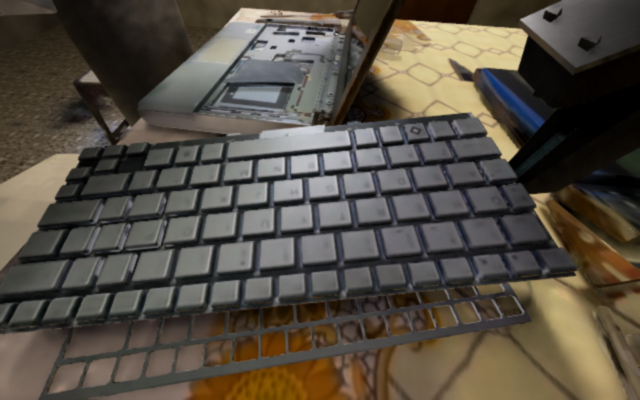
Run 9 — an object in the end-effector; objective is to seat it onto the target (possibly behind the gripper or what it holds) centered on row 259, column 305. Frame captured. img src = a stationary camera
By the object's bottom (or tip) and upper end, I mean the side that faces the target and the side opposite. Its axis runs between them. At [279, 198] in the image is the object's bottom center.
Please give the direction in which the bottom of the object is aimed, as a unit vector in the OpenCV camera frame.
[0.05, 0.52, 0.85]

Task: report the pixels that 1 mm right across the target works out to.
1.5

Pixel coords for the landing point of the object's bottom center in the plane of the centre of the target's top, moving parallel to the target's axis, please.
[285, 238]

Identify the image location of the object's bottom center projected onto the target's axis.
[305, 222]

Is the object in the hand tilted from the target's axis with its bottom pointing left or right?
Right

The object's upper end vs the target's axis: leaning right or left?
Left

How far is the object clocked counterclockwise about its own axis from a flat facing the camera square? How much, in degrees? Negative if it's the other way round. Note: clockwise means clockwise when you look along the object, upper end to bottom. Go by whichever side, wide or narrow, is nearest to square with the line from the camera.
-17.3

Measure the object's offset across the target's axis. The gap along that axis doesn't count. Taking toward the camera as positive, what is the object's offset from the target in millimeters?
-17 mm

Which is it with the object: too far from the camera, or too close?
Too far from the camera, 17 mm.

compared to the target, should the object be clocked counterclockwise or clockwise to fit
counterclockwise

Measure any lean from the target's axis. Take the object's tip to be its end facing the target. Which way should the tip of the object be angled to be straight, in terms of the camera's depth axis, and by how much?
Toward the camera, 5.8°

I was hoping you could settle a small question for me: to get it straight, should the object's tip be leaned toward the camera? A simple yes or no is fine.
Yes
